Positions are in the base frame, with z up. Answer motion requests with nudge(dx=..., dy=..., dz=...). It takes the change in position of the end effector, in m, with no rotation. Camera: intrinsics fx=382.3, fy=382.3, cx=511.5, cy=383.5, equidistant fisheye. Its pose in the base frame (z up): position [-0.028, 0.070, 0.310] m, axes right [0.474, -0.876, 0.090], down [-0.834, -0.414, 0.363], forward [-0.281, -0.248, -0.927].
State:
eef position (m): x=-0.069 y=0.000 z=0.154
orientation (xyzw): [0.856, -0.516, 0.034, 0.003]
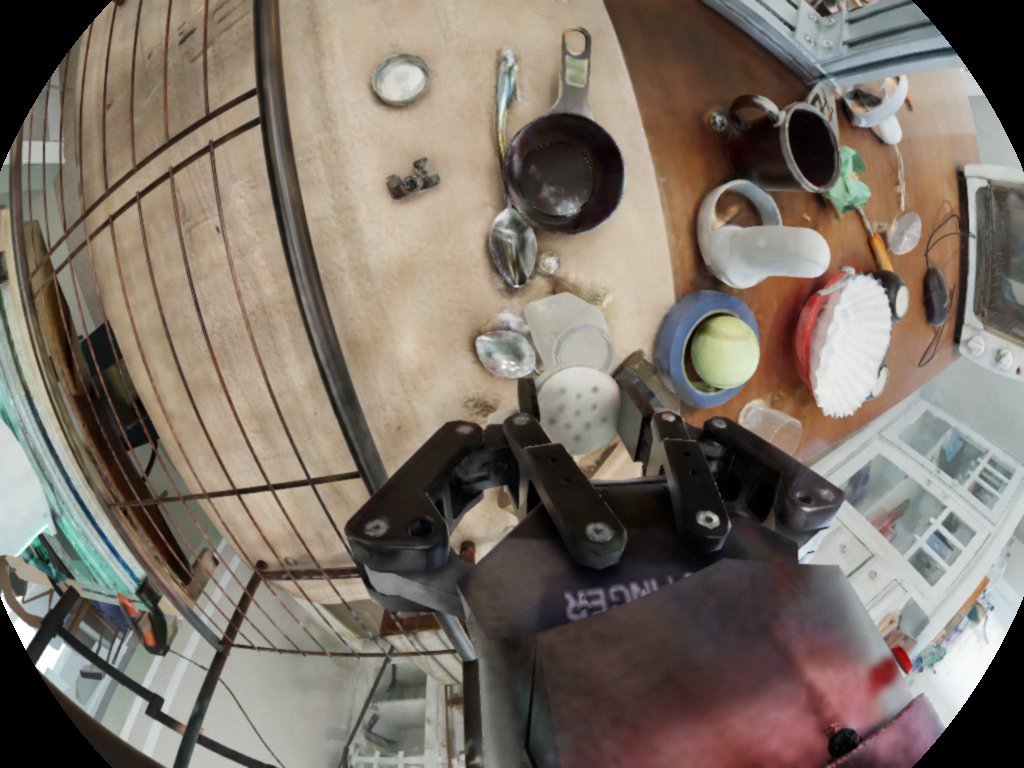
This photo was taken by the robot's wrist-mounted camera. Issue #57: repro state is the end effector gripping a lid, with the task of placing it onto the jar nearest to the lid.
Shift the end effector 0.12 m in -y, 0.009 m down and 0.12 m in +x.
nudge(dx=0.120, dy=-0.120, dz=-0.009)
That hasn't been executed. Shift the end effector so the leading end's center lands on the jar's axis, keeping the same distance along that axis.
nudge(dx=0.016, dy=-0.014, dz=0.000)
